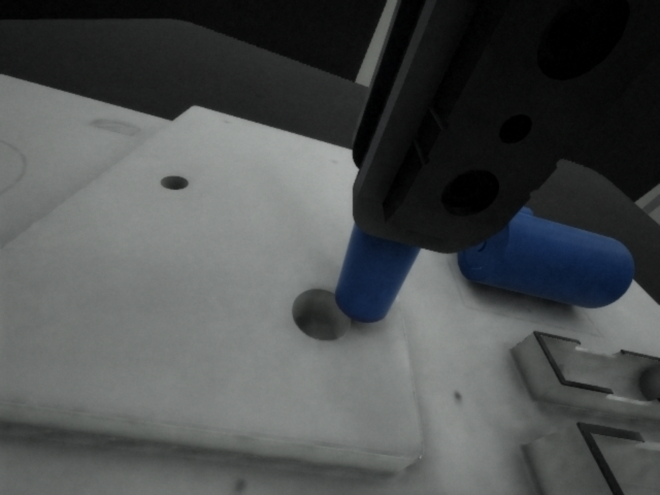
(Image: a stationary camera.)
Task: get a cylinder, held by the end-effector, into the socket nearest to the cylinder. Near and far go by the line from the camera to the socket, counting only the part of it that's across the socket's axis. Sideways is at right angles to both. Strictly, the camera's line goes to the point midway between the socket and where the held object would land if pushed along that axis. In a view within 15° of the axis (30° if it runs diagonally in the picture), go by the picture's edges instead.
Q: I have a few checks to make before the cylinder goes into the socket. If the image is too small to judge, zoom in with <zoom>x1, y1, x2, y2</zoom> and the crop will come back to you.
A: <zoom>250, 210, 440, 400</zoom>
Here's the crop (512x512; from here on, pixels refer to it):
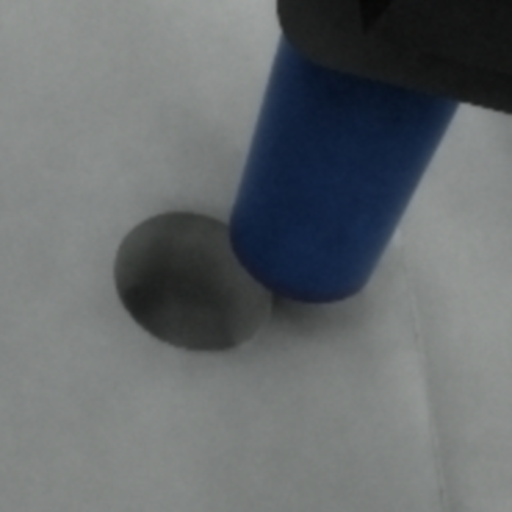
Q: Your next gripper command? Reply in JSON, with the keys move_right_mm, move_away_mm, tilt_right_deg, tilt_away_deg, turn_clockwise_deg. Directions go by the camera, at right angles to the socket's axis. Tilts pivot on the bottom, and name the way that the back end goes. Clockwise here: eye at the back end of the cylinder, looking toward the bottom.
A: {"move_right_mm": -8.4, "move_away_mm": -7.0, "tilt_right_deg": 5, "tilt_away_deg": 3, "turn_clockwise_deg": 0}
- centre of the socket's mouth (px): [195, 276]
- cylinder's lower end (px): [302, 240]
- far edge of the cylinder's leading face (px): [323, 190]
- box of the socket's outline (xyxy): [115, 212, 272, 349]
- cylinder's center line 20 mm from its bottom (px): [354, 101]
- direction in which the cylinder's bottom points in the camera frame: [-0.16, 0.73, 0.66]
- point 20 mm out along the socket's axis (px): [250, 143]
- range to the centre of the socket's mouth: 8.4 cm
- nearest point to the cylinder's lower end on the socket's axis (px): [206, 249]
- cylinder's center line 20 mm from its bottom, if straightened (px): [376, 104]
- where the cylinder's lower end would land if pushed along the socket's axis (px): [288, 266]
